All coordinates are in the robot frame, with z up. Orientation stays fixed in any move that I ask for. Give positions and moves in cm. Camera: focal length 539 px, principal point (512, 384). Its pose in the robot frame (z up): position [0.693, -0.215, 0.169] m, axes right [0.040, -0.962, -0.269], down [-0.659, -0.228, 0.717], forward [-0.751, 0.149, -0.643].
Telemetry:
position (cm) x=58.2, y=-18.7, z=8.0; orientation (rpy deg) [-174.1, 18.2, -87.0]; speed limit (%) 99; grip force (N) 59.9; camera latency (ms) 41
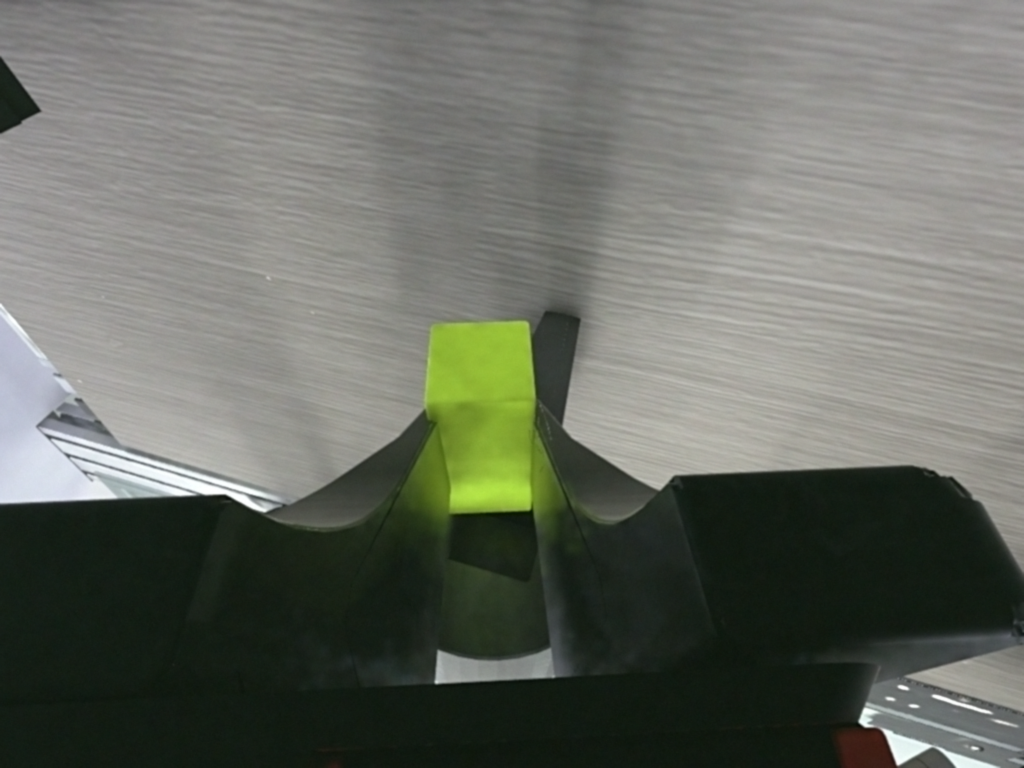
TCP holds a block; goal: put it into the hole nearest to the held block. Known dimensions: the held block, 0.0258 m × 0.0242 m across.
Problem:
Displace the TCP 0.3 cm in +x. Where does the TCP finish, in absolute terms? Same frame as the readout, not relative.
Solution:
x=58.5, y=-18.7, z=8.0
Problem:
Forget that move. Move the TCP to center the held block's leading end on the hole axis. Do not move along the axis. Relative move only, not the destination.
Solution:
x=0.0, y=-0.5, z=1.2
